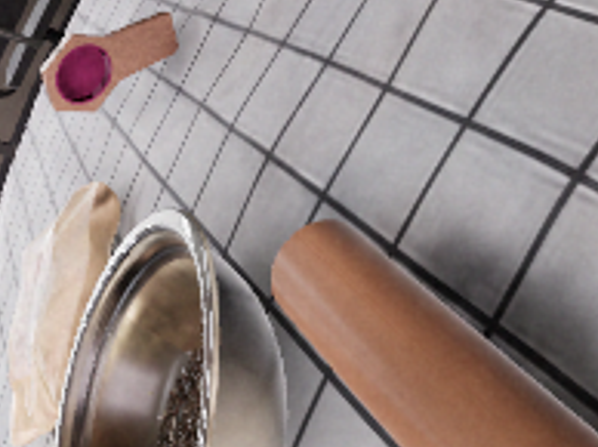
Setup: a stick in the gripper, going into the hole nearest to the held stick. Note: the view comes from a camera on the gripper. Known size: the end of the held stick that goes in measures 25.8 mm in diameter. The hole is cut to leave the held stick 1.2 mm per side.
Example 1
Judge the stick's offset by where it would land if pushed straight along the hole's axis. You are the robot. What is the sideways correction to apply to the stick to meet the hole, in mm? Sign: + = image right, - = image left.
-5 mm

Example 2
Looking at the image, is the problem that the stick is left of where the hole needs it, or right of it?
It's right of it.

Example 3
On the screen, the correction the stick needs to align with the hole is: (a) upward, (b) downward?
(a) upward

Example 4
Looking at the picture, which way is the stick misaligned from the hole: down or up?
Down

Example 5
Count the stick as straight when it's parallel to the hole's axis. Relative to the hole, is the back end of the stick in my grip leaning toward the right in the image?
No

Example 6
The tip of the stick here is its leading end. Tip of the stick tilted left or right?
Right

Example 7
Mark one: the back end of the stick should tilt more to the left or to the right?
right
